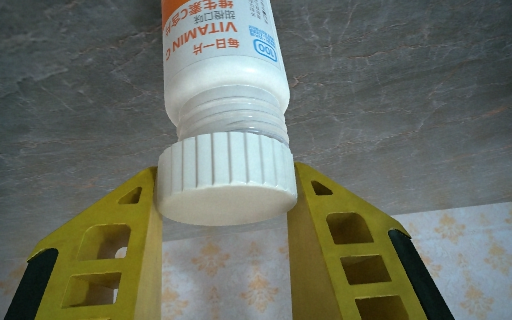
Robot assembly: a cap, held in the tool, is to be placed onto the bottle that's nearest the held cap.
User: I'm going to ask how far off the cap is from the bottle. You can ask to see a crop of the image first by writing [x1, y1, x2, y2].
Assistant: [110, 30, 340, 260]
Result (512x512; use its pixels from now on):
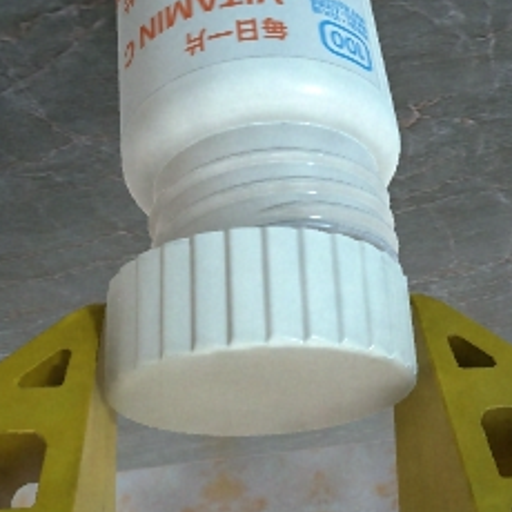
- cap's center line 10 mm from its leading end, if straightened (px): (267, 364)
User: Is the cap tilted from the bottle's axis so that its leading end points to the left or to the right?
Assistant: right
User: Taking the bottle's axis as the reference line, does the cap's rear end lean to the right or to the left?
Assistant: left
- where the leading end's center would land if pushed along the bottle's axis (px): (258, 282)
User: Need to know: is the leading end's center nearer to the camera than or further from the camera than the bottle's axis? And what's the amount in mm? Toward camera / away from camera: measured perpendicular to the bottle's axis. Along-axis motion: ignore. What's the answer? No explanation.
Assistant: 3.2 mm nearer
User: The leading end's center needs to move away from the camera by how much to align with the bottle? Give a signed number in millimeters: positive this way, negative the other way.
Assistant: 3.2
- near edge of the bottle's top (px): (274, 229)
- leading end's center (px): (259, 298)
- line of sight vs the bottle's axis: 65.3°
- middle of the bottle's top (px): (279, 289)
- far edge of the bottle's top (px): (283, 333)
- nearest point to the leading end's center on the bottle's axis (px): (281, 304)
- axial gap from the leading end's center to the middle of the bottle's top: 2.5 mm
